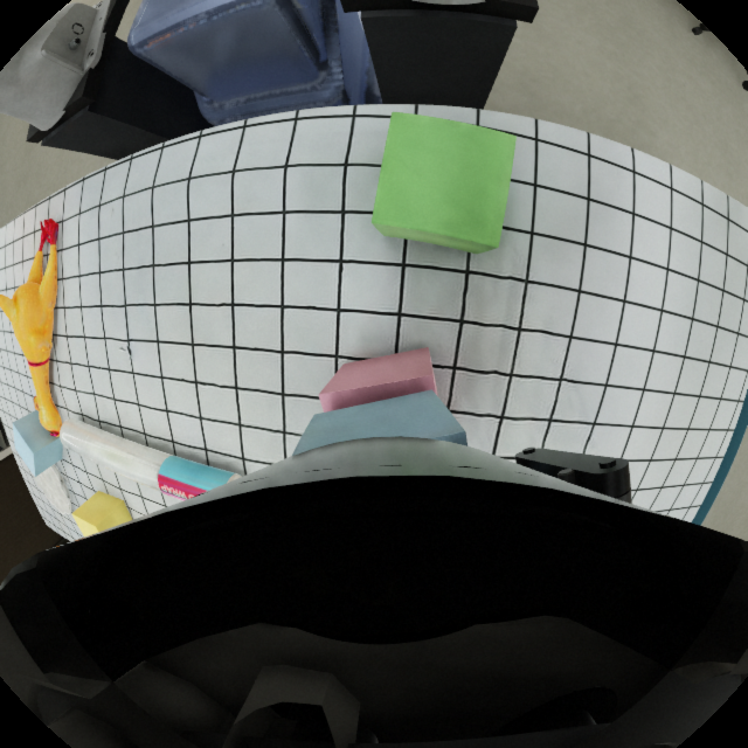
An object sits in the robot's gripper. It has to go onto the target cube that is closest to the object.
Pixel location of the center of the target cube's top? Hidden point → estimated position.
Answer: (385, 436)
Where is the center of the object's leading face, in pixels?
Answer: (384, 457)
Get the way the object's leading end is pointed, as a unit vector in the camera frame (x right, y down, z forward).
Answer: [-0.01, -0.18, 0.98]
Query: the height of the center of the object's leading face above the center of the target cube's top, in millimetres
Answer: 13 mm
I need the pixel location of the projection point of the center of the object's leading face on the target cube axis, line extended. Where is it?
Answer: (383, 446)
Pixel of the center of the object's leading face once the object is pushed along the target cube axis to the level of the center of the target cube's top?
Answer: (386, 446)
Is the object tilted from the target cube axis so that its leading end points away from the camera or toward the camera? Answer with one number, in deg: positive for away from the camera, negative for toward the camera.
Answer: 8.9
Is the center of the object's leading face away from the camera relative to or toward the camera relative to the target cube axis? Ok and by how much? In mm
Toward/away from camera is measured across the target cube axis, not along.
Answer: Away, 7 mm
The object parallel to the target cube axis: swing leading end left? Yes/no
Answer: No
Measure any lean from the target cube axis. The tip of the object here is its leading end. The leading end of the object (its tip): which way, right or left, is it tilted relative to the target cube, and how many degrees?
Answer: Left, 6.5°
